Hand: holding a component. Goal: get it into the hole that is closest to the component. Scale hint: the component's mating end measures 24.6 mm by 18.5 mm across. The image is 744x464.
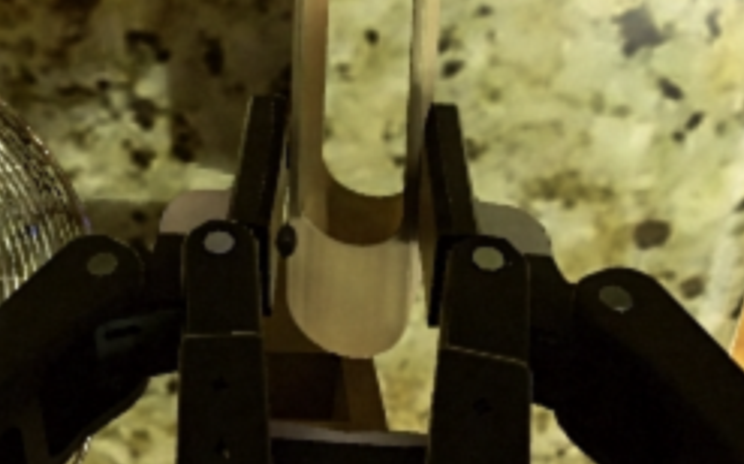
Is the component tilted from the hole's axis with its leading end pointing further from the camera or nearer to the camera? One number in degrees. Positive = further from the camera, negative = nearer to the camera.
0

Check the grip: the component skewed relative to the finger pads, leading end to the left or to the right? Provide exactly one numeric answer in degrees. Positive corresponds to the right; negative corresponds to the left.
0

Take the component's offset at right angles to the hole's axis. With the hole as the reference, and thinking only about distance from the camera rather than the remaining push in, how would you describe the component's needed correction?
Closer to the camera

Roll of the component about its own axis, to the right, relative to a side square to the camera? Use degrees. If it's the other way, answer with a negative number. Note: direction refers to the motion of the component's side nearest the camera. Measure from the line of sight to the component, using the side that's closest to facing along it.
-11

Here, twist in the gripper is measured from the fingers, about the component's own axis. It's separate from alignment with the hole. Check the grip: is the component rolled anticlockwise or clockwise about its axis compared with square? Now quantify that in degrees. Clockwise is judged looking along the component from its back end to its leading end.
clockwise, 12°

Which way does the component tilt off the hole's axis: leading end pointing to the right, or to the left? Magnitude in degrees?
right, 4°

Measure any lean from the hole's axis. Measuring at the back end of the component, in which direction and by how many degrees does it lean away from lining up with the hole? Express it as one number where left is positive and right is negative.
+4°

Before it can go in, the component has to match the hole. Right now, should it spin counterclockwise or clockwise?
counterclockwise

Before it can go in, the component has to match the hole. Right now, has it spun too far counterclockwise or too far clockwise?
clockwise
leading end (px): (353, 327)
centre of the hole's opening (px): (284, 384)
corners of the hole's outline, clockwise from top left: (223, 349), (339, 353), (351, 421), (224, 418)
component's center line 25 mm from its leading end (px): (358, 224)
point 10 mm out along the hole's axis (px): (288, 345)

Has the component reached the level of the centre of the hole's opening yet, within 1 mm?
no
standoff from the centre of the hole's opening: 13.3 mm
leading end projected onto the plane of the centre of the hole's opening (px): (347, 378)
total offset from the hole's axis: 13.7 mm
